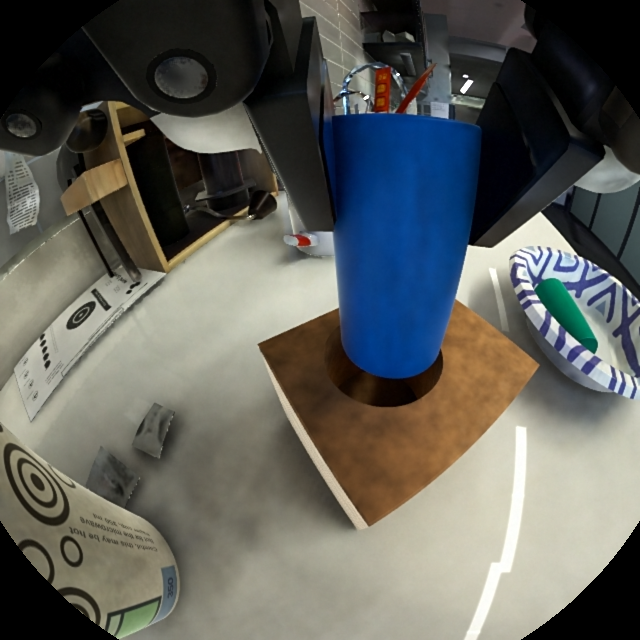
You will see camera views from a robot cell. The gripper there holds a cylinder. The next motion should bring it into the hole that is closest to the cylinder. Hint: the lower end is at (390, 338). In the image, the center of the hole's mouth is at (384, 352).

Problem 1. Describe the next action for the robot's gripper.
Shift the cylinder 4 mm toward the camera. Then slide it straight in.

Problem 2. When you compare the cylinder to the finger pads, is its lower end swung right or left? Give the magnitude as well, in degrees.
right, 2°

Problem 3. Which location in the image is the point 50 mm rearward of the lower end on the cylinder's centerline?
(405, 162)

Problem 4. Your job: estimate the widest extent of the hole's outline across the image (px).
120 px

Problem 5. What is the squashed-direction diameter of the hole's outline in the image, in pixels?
94 px

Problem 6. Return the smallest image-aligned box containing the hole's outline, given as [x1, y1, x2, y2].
[323, 312, 442, 407]

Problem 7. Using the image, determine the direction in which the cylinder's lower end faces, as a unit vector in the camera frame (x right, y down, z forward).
[0.09, 0.74, 0.67]

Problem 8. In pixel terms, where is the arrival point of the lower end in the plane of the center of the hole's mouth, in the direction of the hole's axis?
(390, 343)

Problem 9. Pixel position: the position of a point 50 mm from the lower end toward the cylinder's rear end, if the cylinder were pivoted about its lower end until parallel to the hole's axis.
(406, 163)
